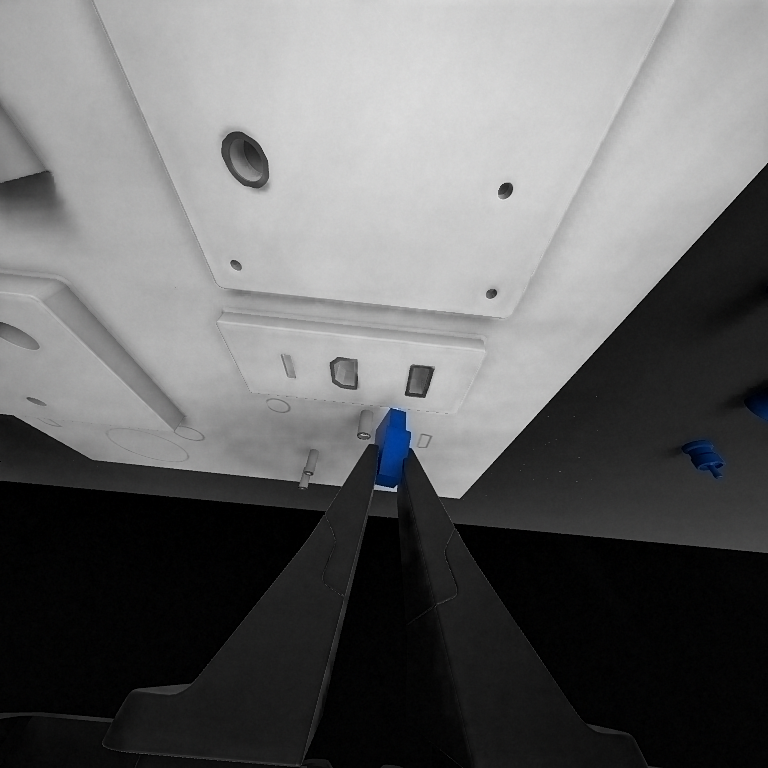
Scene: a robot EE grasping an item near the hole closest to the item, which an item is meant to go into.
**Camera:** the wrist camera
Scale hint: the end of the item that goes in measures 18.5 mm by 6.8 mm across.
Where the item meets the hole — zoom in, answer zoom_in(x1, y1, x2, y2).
zoom_in(290, 290, 510, 510)
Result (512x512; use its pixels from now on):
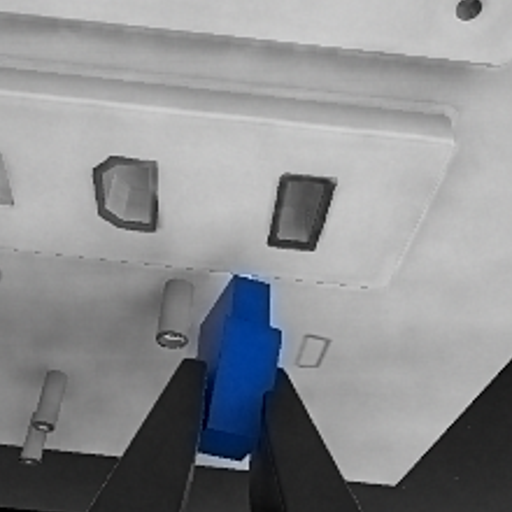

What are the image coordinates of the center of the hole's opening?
[299, 215]

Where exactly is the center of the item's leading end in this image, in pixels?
[233, 306]

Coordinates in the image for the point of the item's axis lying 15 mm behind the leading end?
[228, 380]

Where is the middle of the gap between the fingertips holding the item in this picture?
[237, 372]

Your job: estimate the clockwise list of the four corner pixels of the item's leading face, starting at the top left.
[234, 273], [270, 284], [232, 334], [199, 326]

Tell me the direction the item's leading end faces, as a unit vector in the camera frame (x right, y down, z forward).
[0.07, -0.74, 0.67]

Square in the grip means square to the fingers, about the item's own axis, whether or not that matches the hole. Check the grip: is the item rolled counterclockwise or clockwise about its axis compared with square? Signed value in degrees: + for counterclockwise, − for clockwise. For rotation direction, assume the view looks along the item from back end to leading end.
-14

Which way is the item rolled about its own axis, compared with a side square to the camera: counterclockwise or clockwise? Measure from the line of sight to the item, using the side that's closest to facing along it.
Clockwise

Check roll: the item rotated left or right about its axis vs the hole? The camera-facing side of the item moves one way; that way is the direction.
Right

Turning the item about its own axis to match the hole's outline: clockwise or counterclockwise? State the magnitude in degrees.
Counterclockwise, 16°

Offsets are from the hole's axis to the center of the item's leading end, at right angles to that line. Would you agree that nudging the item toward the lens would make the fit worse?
Yes
